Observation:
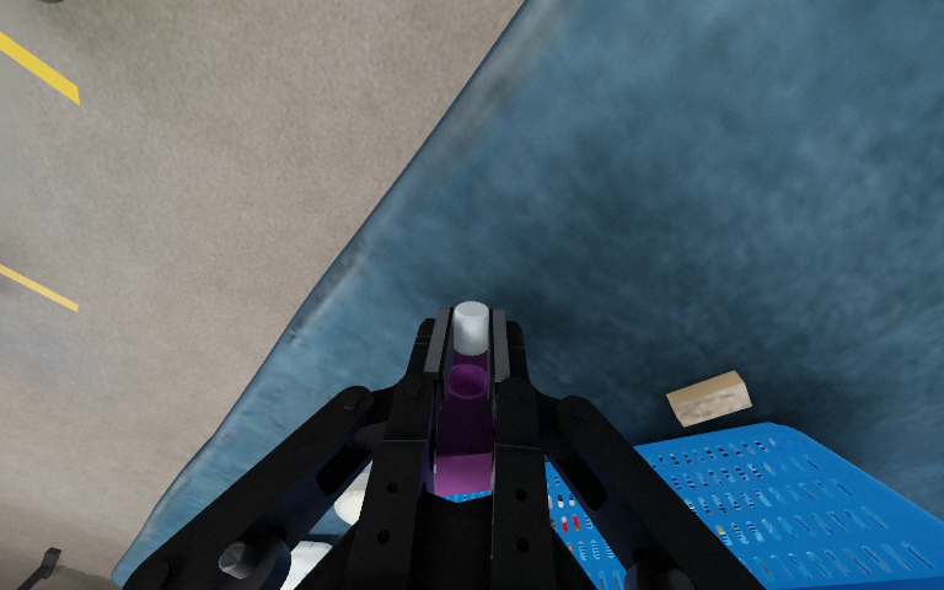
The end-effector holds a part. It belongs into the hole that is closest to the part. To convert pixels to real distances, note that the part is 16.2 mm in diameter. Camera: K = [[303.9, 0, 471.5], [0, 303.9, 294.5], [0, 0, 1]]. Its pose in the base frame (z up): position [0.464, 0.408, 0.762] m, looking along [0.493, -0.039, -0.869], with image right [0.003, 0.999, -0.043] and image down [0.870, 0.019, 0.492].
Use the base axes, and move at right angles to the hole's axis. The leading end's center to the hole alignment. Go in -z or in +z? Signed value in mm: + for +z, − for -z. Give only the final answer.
-2.5

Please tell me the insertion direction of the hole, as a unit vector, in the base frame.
[1.00, -0.07, 0.00]

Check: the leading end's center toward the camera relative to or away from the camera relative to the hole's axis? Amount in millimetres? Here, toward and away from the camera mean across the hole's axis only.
toward, 2.5 mm

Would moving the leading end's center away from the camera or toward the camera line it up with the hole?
away

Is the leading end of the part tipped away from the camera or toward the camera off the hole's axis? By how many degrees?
toward, 1 degree

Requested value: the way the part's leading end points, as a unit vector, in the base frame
[1.00, -0.04, 0.02]

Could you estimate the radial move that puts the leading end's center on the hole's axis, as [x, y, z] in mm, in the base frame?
[0.0, -0.3, -2.5]

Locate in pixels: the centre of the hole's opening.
(467, 380)

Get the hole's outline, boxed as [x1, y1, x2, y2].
[447, 366, 487, 395]

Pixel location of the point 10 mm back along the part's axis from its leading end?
(471, 325)

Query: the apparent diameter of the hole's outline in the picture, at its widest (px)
40 px

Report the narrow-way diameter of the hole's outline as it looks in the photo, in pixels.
30 px

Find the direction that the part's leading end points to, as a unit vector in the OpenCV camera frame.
[-0.04, 0.88, 0.48]

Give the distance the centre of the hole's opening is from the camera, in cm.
15.8 cm

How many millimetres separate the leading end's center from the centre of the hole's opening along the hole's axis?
24.9 mm

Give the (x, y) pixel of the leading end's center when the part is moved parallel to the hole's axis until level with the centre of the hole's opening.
(467, 384)

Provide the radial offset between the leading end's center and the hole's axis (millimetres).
2.5 mm
